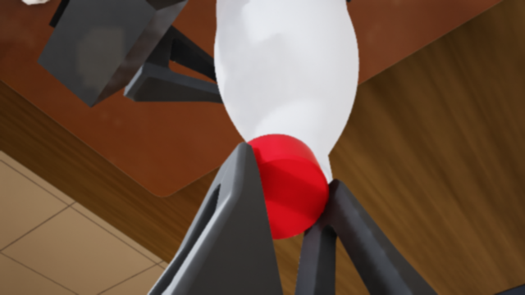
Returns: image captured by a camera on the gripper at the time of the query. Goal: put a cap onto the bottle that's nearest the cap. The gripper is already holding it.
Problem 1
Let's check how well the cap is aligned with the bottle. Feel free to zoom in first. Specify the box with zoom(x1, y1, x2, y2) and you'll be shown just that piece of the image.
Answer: zoom(150, 60, 360, 270)
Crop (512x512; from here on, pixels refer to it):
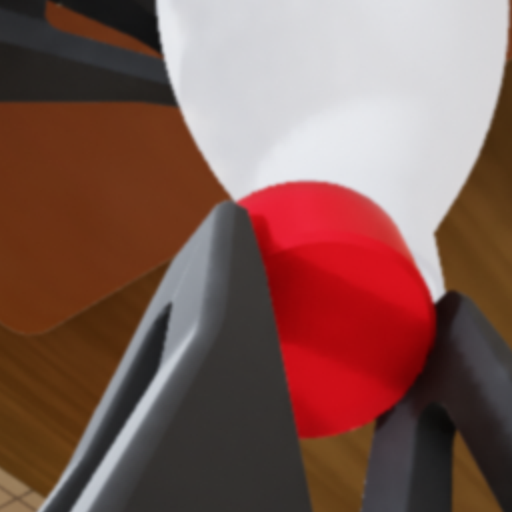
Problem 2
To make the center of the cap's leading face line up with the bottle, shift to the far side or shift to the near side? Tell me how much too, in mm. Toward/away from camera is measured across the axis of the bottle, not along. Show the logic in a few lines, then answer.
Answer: Leading end at (298, 283), bottle at (362, 302)
Gap along the axis ≈ 7.1 mm
Pushed straight on, it lands at (296, 248)
Its miss has a component of 58.9 px to the near side
Scale that way ≈ 5.05 px/mm
Offset = 58.9 / 5.05 = 11.7 mm
Answer: Far side, 11.7 mm
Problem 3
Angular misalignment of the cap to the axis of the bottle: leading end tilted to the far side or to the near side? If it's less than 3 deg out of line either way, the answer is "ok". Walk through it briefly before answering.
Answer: Leading end at (298, 283)
10 mm back along its center line: (310, 321)
If it were straight, that would be at (300, 335)
The difference has a component of 11.7 px to the near side
At about 5.46 px/mm, that's 11.7 / 5.46 = 2.1 mm
Its rear end leans asin(2.1 / 10) = 12° that way, so its leading end points to the far side
Answer: Far side
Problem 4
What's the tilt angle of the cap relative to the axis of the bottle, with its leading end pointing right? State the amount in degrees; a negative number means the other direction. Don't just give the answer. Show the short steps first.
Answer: Leading end at (298, 283)
10 mm back along its center line: (310, 321)
If it were straight, that would be at (300, 335)
The difference has a component of 11.3 px right
At about 7.75 px/mm, that's 11.3 / 7.75 = 1.5 mm
Its rear end leans asin(1.5 / 10) = 9° that way, so its leading end points left
Answer: -9
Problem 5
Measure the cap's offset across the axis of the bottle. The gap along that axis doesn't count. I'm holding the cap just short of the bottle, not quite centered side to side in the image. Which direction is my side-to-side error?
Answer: Leftward.
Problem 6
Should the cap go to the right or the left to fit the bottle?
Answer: It should go to the right.
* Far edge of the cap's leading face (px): (311, 375)
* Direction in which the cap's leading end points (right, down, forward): [-0.14, -0.44, 0.89]
